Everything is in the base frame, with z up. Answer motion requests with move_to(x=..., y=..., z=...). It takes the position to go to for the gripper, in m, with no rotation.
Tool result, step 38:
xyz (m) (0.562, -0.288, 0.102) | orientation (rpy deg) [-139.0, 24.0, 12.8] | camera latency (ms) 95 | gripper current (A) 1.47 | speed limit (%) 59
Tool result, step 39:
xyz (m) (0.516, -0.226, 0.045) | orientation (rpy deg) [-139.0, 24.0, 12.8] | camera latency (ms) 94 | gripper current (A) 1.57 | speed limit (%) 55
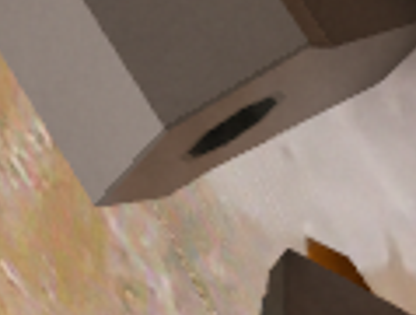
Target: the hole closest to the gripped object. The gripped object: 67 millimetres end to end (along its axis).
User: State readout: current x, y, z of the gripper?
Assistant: (0.516, -0.226, 0.045)
